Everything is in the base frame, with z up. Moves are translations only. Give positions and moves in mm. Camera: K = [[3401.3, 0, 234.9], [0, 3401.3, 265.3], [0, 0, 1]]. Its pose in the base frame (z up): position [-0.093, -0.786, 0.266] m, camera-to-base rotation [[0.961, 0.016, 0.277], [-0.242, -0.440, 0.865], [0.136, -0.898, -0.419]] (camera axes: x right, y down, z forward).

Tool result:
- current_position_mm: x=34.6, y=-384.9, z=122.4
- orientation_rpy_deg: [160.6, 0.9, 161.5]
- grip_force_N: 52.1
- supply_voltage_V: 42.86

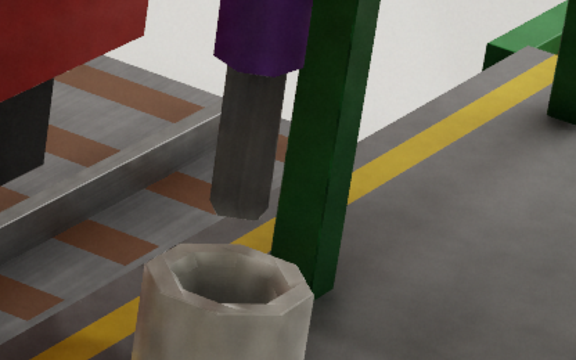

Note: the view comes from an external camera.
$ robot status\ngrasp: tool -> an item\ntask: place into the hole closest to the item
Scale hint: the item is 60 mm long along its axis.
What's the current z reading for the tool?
122.4 mm
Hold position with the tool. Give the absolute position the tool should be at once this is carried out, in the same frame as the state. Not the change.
x=34.6, y=-384.9, z=122.4
